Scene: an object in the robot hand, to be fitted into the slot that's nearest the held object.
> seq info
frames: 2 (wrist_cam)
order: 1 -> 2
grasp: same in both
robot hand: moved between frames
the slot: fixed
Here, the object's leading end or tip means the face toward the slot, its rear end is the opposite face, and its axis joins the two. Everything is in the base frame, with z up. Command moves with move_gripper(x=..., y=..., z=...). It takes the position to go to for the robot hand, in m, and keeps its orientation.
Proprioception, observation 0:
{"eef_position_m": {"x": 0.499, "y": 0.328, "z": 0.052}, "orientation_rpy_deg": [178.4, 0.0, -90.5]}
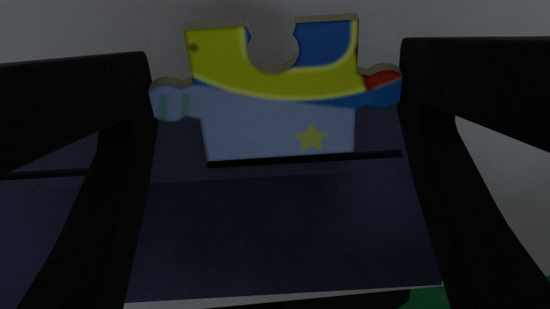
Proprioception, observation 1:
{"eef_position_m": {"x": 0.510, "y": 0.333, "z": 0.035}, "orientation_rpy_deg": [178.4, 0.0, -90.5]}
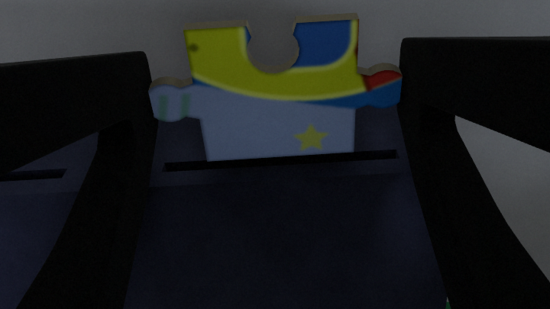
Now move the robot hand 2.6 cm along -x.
move_gripper(x=0.484, y=0.333, z=0.035)

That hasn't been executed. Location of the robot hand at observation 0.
{"x": 0.499, "y": 0.328, "z": 0.052}

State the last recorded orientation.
[178.4, 0.0, -90.5]
